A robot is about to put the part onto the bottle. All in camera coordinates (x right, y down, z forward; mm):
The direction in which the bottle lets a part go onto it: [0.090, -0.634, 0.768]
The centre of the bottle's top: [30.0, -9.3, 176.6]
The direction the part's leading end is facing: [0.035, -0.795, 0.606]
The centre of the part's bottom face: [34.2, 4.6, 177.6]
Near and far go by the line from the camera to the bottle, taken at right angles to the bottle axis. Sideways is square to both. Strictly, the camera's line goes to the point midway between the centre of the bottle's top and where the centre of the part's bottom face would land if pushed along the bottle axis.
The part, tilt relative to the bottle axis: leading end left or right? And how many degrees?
1 degree left
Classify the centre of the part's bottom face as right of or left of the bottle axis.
Right
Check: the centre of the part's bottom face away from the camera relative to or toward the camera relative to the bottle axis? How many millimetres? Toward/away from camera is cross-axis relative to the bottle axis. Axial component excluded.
12 mm away
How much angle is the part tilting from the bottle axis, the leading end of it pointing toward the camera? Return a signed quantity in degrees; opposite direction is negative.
13
